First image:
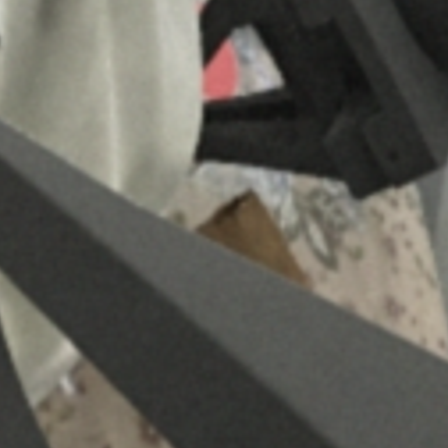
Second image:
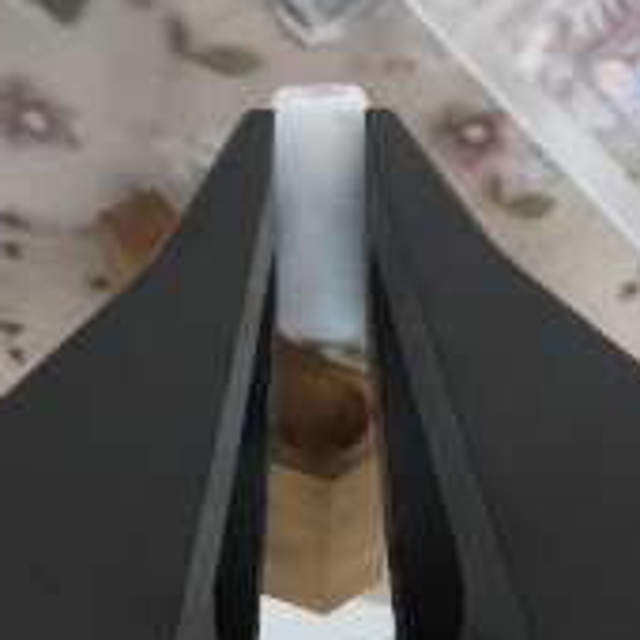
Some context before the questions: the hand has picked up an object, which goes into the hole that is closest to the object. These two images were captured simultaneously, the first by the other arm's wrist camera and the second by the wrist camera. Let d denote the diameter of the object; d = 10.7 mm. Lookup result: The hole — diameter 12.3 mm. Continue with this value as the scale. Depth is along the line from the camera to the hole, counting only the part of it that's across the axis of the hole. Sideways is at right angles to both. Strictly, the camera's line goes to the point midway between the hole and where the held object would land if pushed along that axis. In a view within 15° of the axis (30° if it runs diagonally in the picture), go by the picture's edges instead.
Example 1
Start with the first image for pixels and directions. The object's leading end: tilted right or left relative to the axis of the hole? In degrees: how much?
Right, 22°
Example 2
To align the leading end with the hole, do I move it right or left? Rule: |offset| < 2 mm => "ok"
ok
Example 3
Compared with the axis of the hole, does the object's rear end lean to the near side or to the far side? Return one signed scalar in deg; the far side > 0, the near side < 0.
15
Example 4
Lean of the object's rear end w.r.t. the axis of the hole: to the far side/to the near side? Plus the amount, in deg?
Far side, 15°
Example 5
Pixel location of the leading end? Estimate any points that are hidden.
[201, 164]
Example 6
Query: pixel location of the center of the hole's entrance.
[229, 208]
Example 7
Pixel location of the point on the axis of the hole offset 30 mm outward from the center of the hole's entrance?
[179, 127]
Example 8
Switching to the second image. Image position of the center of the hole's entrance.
[321, 415]
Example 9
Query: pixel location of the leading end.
[321, 330]
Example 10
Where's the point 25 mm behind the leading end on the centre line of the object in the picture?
[319, 120]
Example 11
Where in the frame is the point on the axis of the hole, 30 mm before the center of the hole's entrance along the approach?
[326, 254]
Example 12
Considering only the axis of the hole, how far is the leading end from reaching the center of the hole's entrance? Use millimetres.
16.8 mm
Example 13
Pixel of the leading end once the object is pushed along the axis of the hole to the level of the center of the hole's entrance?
[318, 413]
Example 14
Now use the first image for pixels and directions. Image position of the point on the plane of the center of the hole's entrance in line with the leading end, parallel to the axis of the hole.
[228, 209]
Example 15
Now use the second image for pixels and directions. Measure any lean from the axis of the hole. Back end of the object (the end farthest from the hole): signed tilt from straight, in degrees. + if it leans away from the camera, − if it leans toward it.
27°
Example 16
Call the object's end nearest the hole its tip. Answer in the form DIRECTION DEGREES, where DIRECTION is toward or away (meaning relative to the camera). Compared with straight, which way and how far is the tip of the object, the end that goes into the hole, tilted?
toward 27
